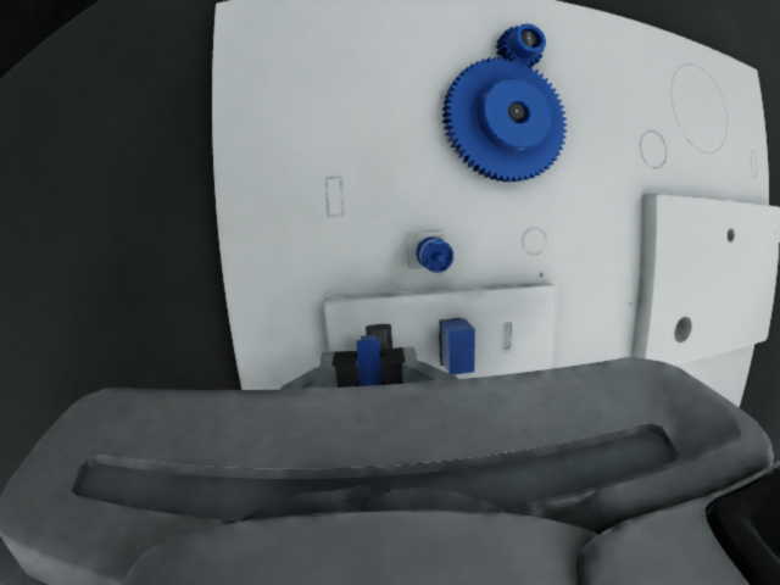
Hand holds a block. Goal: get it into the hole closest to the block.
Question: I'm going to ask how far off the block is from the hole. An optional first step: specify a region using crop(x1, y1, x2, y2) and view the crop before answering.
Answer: crop(310, 290, 440, 420)
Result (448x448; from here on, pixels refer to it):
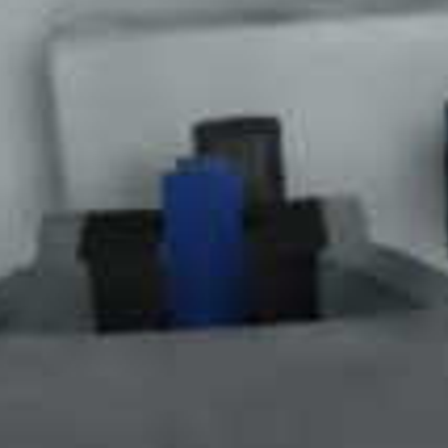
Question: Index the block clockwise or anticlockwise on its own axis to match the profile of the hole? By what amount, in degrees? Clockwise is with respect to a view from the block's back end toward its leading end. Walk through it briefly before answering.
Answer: Across its leading end, its midline runs from (180,223) to (230,220)
Matched to the hole, that would run from (180,223) to (230,220)
So it's rolled about 0°
So: 0°
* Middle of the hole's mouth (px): (241,201)
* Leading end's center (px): (205,222)
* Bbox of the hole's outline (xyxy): [210, 133, 272, 267]
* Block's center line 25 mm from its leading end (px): (207,301)
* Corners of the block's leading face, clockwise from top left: (175,157), (225,153), (235,284), (186,287)
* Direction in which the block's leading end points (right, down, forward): [-0.06, -0.21, 0.97]
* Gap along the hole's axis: 10.4 mm
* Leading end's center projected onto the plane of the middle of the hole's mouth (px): (203,195)
